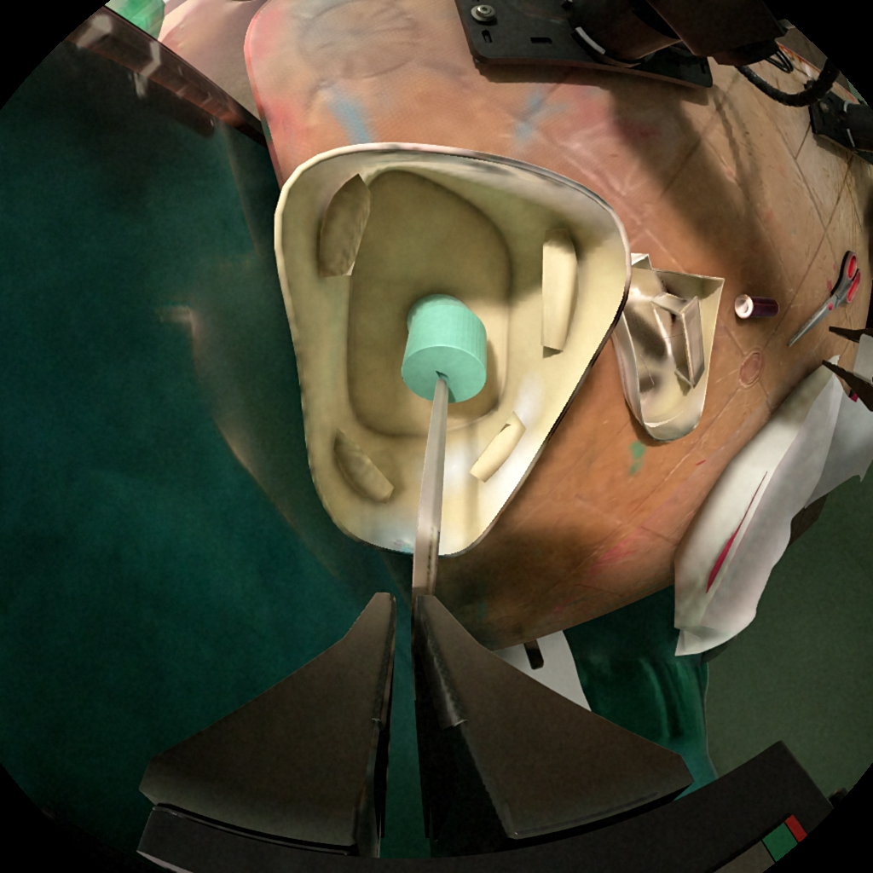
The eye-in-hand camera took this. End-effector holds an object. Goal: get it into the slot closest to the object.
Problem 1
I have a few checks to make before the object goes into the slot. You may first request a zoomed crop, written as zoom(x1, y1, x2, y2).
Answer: zoom(400, 350, 500, 450)
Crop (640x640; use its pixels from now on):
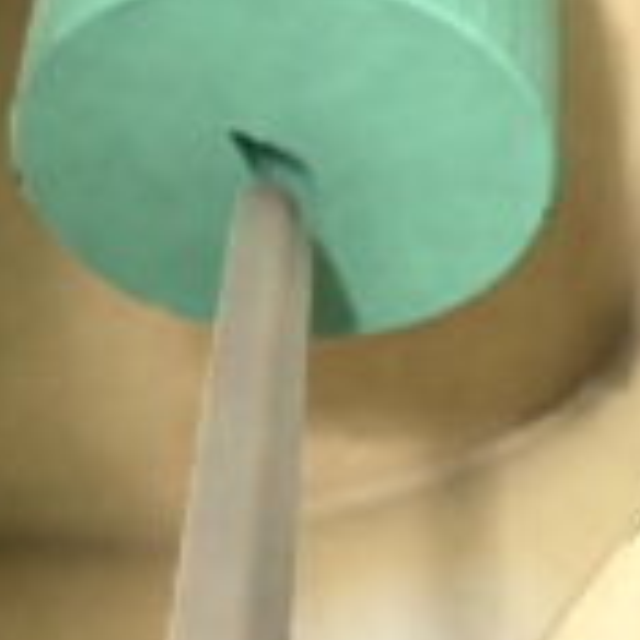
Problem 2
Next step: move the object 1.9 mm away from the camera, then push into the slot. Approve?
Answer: No. That move goes the wrong way. Tilt the object's back end 18° away from the camera, pivoting on its leading end. Move the object 1.9 mm towards the camera. Then push it straight in.
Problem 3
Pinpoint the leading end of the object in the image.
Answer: (279, 195)
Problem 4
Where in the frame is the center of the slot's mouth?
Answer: (280, 170)
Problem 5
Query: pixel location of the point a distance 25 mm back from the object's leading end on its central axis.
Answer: (265, 361)
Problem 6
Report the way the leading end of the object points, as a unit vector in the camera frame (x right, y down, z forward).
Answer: [0.06, -0.62, 0.78]
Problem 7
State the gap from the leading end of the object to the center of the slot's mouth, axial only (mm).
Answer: 1.2
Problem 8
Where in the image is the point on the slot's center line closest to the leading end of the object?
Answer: (279, 180)
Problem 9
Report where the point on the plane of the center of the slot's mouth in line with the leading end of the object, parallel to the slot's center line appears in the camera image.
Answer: (280, 185)
